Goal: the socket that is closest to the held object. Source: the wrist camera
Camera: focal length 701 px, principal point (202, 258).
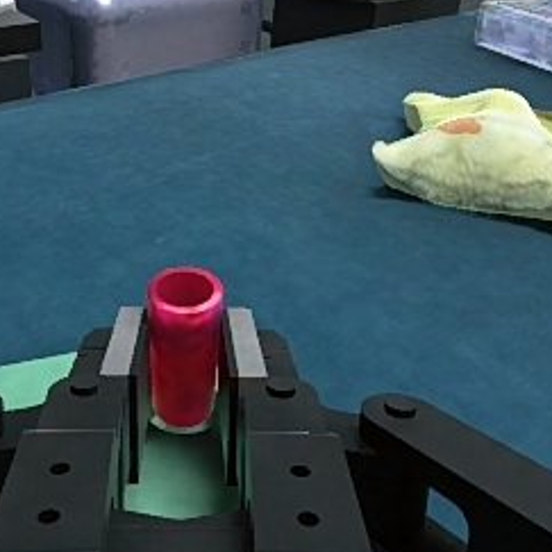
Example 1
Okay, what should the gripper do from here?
Swing the held object's top 4° away from the camera, pivoting on its lower end. Move the held object 2.8 mm away from the camera. Then guide it straight in.
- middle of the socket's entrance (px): (183, 404)
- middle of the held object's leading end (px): (183, 406)
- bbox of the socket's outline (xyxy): [143, 377, 222, 433]
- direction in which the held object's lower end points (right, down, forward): [-0.02, 0.82, 0.58]
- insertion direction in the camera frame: [-0.04, 0.85, 0.52]
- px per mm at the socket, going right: 4.1
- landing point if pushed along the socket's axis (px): (183, 412)
